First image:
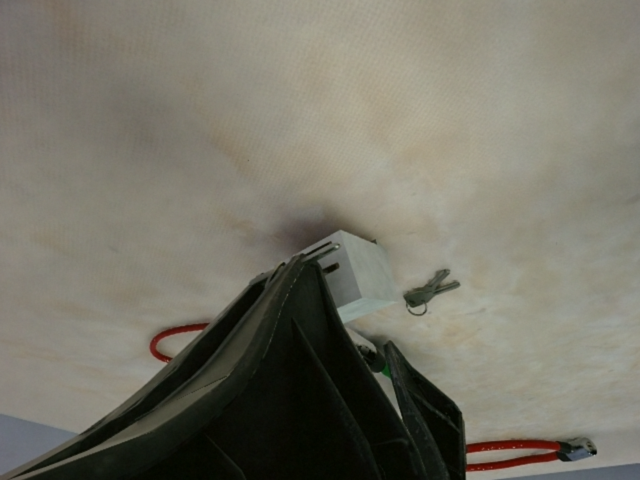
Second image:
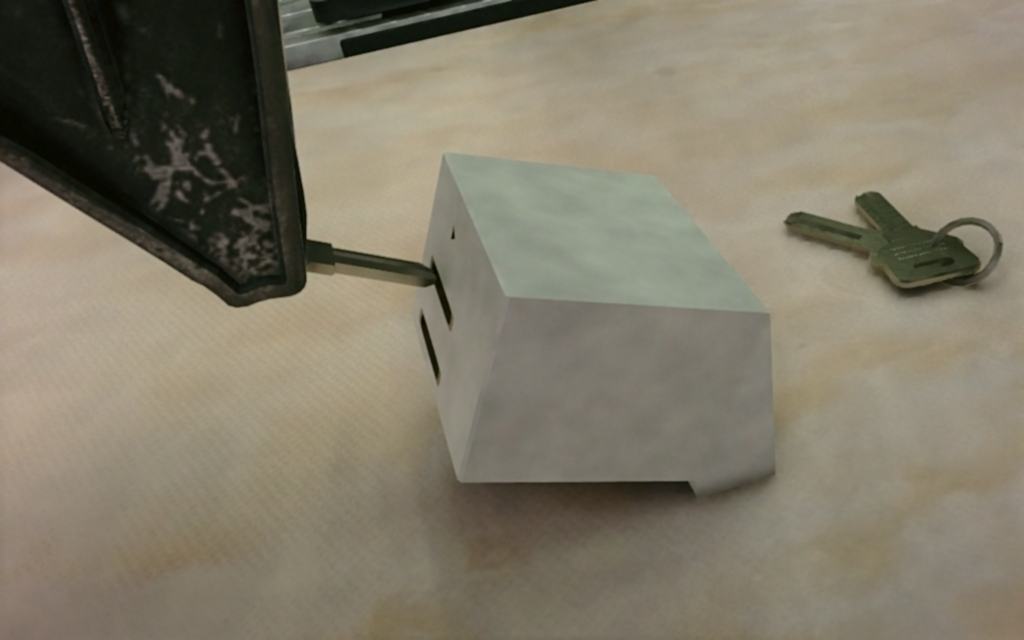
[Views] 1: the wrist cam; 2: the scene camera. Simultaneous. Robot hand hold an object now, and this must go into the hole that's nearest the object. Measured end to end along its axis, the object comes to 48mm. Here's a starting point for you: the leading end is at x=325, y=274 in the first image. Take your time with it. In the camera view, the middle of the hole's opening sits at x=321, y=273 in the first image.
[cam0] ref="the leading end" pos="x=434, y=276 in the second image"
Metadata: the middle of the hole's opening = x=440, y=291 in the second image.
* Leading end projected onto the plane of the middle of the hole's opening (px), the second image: x=439, y=277
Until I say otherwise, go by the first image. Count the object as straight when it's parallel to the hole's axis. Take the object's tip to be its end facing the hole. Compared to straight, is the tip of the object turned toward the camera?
No
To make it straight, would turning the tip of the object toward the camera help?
Yes
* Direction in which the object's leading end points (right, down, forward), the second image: [0.92, 0.14, 0.37]
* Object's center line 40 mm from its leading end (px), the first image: x=272, y=273
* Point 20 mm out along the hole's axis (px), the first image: x=296, y=268
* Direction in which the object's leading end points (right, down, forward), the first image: [0.52, 0.09, 0.85]
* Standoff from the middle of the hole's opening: 1.0 mm
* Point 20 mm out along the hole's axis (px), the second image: x=326, y=284
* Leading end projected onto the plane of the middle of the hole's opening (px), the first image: x=326, y=274
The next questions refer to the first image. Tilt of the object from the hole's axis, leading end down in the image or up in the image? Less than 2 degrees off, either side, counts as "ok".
Up
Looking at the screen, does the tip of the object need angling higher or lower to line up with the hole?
Lower
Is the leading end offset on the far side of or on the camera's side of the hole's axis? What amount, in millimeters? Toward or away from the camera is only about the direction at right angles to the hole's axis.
Camera's side, 3.0 mm
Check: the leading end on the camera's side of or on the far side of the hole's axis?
Camera's side
